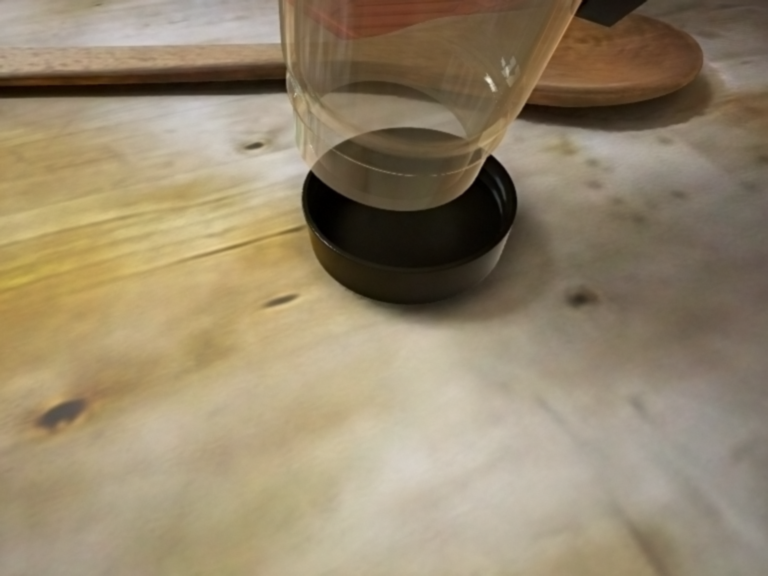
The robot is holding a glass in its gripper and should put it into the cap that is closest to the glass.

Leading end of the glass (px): (390, 135)
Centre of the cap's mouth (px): (408, 188)
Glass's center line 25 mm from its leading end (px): (416, 24)
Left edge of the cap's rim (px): (306, 185)
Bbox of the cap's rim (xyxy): [307, 129, 511, 268]
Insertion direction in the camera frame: [0.01, 0.58, 0.81]
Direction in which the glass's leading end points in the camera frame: [-0.17, 0.46, 0.87]
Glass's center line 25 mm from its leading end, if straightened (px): (392, 13)
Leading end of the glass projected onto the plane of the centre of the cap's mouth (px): (390, 157)
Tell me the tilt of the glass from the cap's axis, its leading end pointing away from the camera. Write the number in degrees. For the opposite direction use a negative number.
7
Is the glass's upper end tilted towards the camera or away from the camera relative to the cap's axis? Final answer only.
Towards
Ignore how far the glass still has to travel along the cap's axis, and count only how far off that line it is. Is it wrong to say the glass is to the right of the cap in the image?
Yes
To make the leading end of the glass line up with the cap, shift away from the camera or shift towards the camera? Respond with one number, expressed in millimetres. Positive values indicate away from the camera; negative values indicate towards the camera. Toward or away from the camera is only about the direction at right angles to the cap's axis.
-11.3
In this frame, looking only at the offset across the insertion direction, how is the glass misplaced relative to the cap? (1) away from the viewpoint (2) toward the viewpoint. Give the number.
1
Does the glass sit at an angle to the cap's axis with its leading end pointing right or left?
Left
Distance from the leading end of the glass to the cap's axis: 12.2 mm
